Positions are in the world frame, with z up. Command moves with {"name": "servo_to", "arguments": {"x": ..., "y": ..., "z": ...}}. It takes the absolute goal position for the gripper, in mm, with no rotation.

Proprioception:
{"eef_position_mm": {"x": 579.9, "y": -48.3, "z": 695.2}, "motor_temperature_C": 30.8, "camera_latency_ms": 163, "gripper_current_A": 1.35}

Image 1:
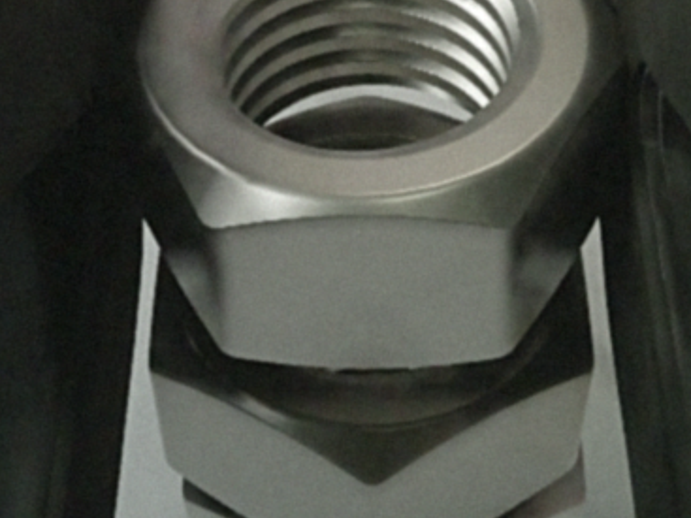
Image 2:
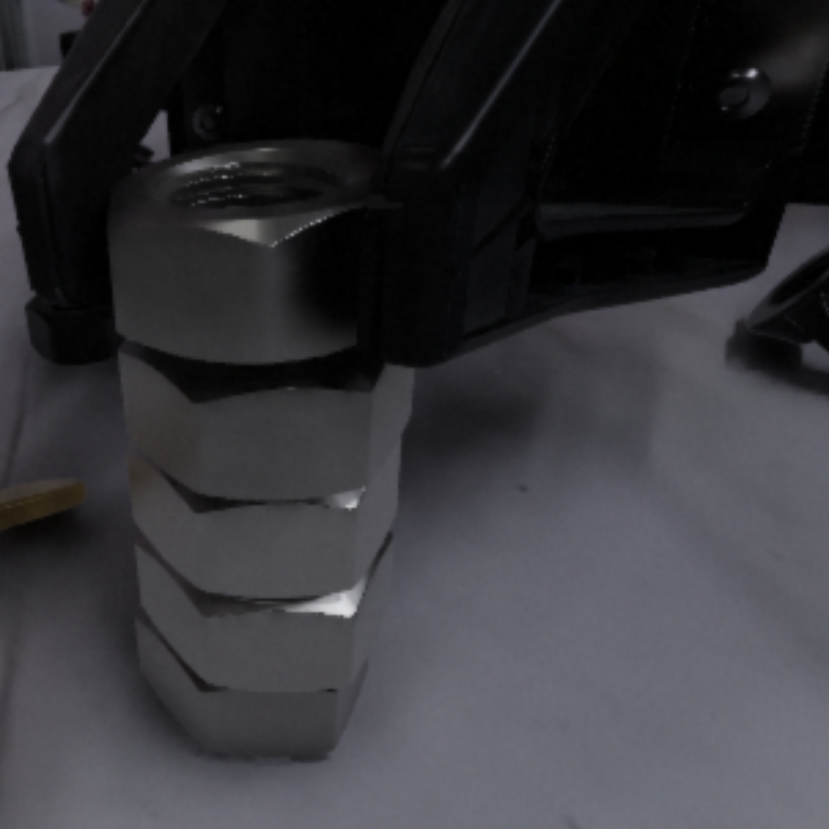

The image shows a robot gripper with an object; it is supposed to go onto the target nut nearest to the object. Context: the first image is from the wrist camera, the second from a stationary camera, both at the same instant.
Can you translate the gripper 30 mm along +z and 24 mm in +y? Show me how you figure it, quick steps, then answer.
Now at {"x": 579.9, "y": -48.3, "z": 695.2}
Move by {"x": 0.0, "y": 24.0, "z": 30.0}
x: 579.9 + 0.0 = 579.9
y: -48.3 + 24.0 = -24.3
z: 695.2 + 30.0 = 725.2
Answer: {"name": "servo_to", "arguments": {"x": 579.9, "y": -24.3, "z": 725.2}}
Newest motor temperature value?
30.8 C
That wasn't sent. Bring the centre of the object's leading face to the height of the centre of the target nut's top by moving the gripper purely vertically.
{"name": "servo_to", "arguments": {"x": 579.9, "y": -48.3, "z": 692.5}}
